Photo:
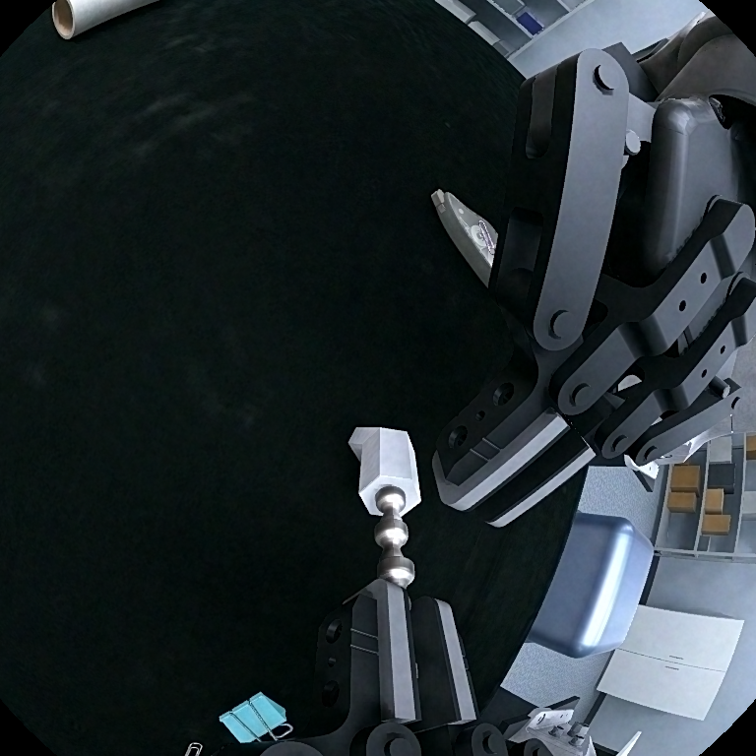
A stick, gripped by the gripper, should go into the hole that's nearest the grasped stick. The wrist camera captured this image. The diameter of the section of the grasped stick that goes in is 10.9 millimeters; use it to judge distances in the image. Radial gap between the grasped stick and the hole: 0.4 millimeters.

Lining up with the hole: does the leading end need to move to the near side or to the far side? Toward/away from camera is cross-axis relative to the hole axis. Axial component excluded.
Far side
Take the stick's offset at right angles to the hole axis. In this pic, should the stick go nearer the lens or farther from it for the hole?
Farther
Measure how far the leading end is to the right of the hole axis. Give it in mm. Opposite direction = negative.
0
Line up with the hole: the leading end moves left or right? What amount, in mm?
0 mm
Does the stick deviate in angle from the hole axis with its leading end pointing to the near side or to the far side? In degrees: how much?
0.4° to the near side
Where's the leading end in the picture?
(390, 495)
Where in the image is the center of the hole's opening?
(390, 498)
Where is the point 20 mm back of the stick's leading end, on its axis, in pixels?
(391, 537)
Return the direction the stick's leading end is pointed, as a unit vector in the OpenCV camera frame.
[0.01, -0.42, 0.91]
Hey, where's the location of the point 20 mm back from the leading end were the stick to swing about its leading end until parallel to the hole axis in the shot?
(391, 537)
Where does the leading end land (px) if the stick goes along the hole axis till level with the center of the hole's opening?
(390, 491)
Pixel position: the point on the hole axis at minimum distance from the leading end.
(390, 502)
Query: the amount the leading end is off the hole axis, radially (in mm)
3
